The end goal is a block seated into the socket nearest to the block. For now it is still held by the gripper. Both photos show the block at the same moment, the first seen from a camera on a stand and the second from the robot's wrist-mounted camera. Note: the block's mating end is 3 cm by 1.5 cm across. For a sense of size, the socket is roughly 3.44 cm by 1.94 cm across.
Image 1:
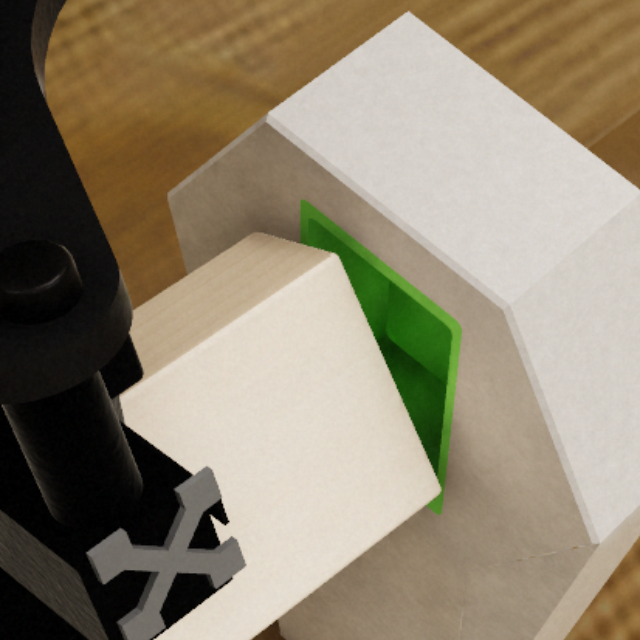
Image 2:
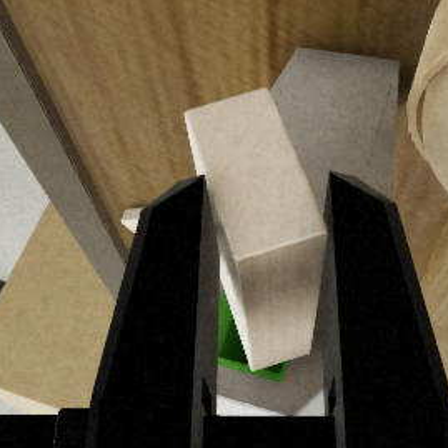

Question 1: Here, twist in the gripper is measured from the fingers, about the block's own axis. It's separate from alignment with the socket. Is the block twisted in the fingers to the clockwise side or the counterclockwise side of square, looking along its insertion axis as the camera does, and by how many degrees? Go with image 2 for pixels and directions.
the counterclockwise side, 18.0 degrees

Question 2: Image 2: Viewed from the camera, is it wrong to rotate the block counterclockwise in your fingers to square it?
Yes

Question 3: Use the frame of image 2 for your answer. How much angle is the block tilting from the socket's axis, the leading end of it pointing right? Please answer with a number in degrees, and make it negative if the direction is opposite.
-3.1

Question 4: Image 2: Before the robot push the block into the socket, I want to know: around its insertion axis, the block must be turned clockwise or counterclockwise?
Clockwise

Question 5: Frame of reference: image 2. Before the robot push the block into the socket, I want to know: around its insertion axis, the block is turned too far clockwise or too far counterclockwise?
Too far counterclockwise

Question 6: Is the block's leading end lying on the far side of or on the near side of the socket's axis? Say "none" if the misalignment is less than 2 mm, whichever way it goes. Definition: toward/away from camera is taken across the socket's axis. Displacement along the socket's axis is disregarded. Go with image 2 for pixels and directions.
Near side

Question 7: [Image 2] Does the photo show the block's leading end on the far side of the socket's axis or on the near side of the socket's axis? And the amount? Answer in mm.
Near side, 2.8 mm

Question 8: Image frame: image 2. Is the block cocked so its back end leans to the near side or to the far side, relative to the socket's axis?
Near side

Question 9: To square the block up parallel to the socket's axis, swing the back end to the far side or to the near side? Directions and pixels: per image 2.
Far side
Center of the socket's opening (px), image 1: (375, 367)
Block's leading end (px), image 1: (352, 362)
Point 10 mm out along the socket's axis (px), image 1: (308, 423)
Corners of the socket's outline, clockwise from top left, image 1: (308, 214), (452, 330), (434, 503), (308, 399)
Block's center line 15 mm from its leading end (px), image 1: (241, 441)
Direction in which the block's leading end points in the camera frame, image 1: [0.65, -0.58, 0.48]
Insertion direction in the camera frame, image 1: [0.60, -0.63, 0.48]
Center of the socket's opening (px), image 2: (263, 301)
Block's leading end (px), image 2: (262, 308)
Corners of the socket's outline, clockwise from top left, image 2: (247, 237), (318, 252), (280, 374), (205, 353)
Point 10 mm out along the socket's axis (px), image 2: (259, 284)
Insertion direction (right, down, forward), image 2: [0.14, 0.41, 0.90]
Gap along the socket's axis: 2.6 mm
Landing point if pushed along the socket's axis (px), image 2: (262, 312)
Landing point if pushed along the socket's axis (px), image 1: (370, 348)
